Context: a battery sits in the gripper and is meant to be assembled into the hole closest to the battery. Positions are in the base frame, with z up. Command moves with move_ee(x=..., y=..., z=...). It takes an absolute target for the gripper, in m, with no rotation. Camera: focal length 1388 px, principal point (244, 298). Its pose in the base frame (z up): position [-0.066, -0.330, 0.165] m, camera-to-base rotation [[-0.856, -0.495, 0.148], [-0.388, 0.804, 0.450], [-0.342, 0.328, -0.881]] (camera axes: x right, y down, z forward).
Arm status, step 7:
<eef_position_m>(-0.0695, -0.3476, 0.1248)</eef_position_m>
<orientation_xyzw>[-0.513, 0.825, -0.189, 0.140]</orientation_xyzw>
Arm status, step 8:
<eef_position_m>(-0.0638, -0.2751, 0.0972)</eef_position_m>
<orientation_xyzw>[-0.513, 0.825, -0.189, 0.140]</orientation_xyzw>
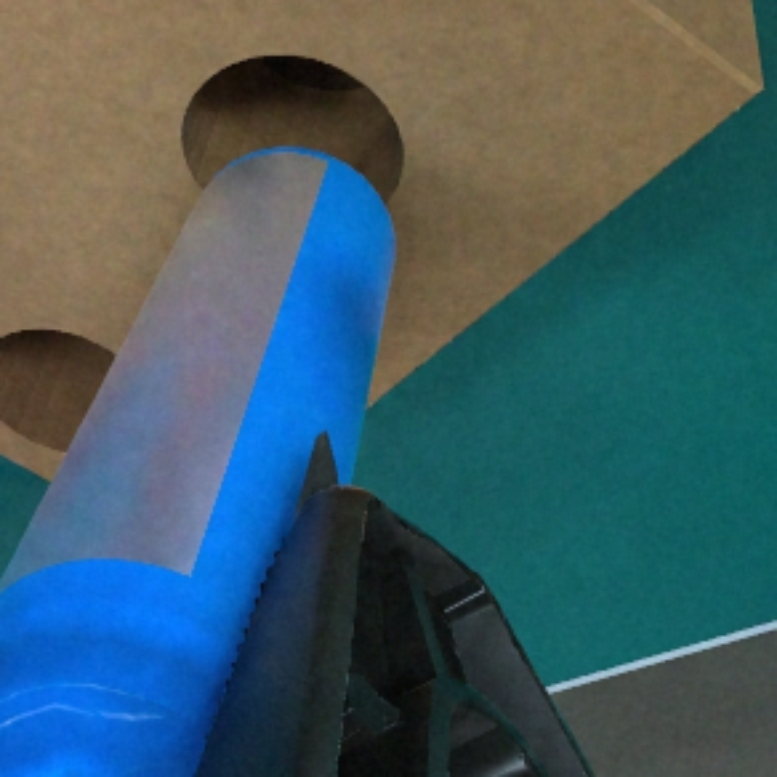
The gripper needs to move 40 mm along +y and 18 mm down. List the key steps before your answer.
Now at (-0.0638, -0.2751, 0.0972)
Move by (0.0000, 0.0400, -0.0180)
x: -0.0638 + 0.0000 = -0.0638
y: -0.2751 + 0.0400 = -0.2351
z: 0.0972 - 0.0180 = 0.0792
=> move_ee(x=-0.0638, y=-0.2351, z=0.0792)
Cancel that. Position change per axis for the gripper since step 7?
(0.0057, 0.0725, -0.0276)
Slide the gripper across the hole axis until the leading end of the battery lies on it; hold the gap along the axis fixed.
move_ee(x=-0.0612, y=-0.2799, z=0.0996)
